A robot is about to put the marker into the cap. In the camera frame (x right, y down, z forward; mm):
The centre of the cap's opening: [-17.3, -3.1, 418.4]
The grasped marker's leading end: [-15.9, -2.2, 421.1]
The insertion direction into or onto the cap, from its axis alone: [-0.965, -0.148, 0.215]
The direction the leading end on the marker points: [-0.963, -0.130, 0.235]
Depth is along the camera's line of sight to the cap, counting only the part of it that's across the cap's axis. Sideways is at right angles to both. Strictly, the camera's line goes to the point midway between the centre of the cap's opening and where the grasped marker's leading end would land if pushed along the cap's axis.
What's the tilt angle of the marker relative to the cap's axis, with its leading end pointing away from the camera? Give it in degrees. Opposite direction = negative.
1
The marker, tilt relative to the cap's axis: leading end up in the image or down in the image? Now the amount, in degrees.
1 degree down
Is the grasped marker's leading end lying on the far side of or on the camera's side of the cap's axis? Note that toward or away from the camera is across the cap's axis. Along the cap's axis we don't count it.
Far side
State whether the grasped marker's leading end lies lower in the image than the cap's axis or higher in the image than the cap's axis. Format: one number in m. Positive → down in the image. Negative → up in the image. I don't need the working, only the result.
0.0007
